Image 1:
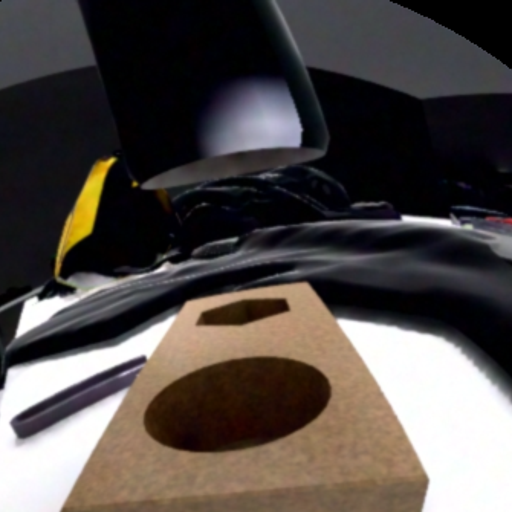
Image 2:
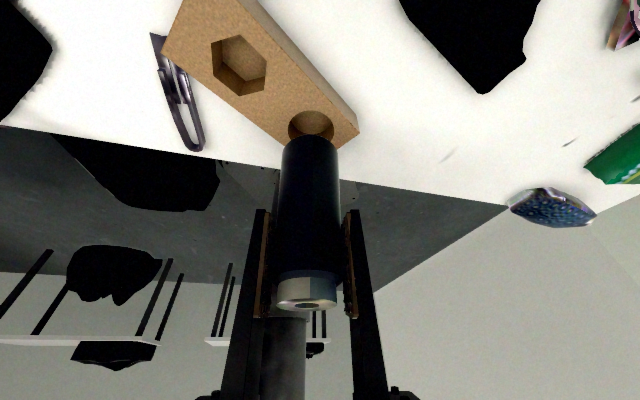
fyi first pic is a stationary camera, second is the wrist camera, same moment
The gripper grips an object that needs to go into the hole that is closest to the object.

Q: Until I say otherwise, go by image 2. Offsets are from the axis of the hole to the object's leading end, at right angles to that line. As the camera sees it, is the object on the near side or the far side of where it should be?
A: the near side
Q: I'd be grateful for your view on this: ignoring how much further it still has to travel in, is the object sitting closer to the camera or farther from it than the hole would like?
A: closer
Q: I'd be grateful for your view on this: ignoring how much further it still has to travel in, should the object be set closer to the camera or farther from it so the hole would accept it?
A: farther
